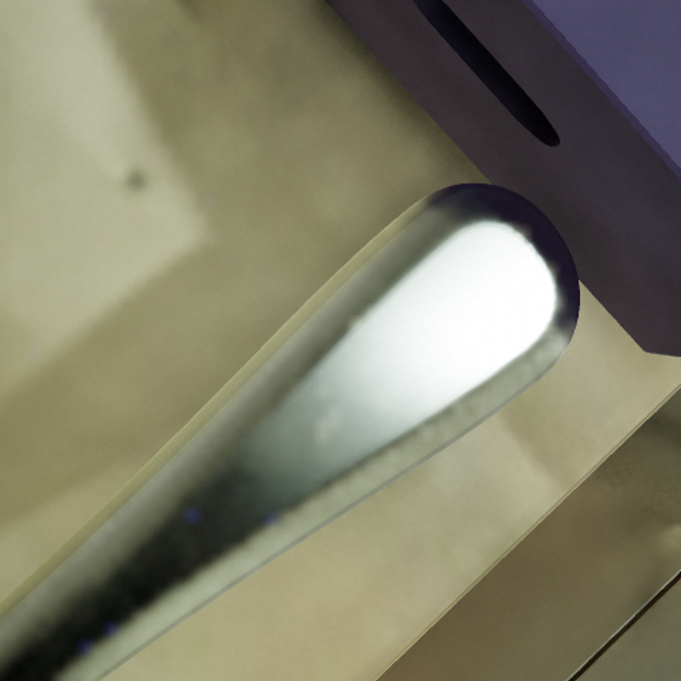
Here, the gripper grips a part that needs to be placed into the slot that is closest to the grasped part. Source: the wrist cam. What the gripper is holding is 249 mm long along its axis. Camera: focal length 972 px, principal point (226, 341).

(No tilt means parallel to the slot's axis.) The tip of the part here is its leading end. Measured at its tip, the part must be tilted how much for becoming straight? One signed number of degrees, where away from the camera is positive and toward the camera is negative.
-11°
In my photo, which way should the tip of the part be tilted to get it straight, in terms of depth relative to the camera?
Toward the camera
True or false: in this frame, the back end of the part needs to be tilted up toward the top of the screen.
False
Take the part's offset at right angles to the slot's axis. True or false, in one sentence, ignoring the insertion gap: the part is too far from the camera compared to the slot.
True, it is too far from the camera.
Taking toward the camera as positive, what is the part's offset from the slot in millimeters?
-5.9 mm
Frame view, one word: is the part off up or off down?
down
